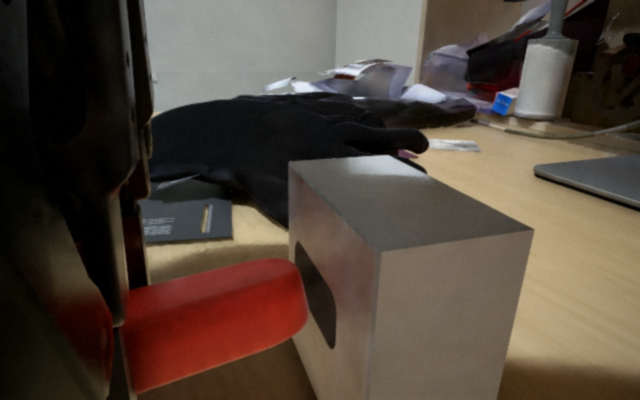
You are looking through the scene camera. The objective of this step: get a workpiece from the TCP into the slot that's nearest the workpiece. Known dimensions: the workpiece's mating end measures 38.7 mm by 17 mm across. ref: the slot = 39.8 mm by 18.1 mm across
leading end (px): [301, 286]
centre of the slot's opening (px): [312, 288]
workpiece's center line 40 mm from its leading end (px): [158, 328]
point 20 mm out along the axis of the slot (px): [245, 300]
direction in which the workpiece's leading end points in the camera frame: [0.95, -0.23, 0.22]
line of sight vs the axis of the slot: 75 degrees
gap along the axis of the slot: 4.0 mm
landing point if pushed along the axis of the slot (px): [315, 284]

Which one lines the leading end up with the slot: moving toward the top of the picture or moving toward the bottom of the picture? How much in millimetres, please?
down, 1.1 mm

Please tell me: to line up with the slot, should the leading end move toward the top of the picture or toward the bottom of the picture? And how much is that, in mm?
down, 1.1 mm

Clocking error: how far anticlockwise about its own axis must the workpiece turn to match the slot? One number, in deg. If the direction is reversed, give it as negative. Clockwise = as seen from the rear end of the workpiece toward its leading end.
-17

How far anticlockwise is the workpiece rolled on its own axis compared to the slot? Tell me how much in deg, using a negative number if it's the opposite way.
+17

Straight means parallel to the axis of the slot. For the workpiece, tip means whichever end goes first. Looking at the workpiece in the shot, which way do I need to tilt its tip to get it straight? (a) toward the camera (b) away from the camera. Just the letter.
b

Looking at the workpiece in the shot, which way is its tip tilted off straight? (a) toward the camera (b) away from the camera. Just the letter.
a

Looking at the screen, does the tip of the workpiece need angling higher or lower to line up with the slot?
Lower

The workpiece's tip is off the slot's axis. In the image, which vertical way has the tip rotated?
Up

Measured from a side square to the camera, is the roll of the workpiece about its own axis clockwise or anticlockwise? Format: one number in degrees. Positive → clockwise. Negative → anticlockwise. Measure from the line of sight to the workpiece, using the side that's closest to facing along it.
+18

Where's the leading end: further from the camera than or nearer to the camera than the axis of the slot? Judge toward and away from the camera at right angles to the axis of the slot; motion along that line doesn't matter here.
nearer

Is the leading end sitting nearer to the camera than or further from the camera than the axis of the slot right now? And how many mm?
nearer, 3.8 mm

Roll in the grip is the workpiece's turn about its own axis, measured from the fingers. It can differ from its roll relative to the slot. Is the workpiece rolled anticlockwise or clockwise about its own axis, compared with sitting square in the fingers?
anticlockwise
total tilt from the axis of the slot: 10 degrees
